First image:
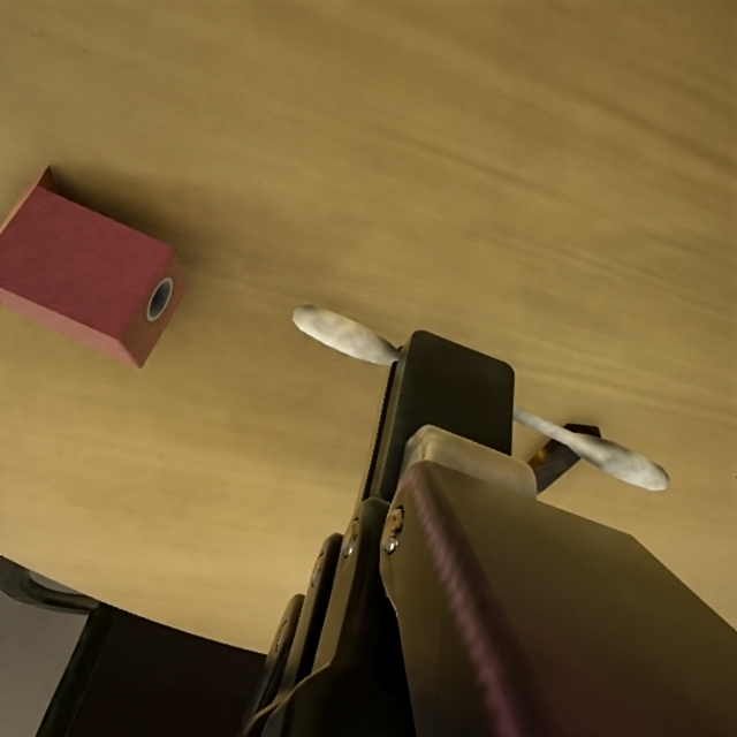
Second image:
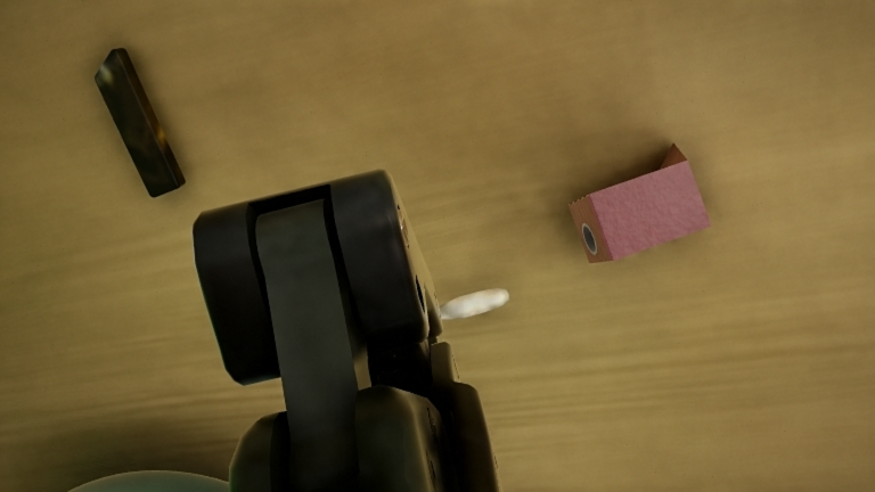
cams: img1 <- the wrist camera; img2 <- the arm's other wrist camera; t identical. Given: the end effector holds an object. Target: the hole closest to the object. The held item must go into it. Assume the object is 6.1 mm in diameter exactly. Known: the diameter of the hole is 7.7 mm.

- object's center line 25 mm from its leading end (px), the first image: x=412, y=366
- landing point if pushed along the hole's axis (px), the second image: x=591, y=264
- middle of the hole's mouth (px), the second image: x=589, y=239
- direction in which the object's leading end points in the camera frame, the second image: [0.96, -0.27, 0.05]
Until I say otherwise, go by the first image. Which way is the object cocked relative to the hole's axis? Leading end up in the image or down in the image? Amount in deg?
0°
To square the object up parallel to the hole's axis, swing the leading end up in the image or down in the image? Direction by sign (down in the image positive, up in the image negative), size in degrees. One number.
0
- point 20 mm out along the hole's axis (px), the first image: x=253, y=341
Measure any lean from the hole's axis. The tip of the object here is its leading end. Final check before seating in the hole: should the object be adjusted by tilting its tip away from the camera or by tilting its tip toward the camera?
It should be adjusted by tilting its tip 4° away from the camera.
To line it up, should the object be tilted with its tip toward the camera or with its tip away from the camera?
Tilt it 4° with its tip away from the camera.
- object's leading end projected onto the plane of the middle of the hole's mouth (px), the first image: x=169, y=255
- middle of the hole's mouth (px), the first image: x=160, y=299
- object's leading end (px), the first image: x=293, y=311
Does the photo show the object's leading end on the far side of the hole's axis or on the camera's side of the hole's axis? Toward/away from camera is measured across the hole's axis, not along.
camera's side
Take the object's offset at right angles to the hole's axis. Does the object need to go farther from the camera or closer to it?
Farther from the camera, by 5.0 mm.
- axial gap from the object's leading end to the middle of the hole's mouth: 25.5 mm
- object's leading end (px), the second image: x=508, y=294
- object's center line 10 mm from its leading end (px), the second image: x=475, y=303
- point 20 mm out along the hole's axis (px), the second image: x=522, y=262
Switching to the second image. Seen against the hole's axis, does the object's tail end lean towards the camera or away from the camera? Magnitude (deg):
1° away
